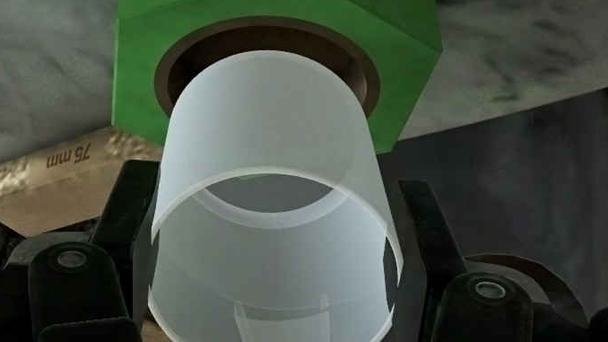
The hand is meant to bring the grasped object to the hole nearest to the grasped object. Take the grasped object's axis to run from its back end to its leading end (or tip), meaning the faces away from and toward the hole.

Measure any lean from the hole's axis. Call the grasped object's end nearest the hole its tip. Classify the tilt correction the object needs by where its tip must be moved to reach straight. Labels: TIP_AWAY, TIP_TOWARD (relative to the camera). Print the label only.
TIP_TOWARD
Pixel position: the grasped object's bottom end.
(268, 138)
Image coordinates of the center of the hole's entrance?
(266, 92)
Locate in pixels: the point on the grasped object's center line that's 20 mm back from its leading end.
(268, 189)
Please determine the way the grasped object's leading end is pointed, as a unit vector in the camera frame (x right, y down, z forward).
[0.04, -0.46, 0.89]
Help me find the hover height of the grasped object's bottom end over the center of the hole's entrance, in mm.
13
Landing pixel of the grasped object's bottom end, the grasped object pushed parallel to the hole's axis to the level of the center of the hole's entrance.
(268, 92)
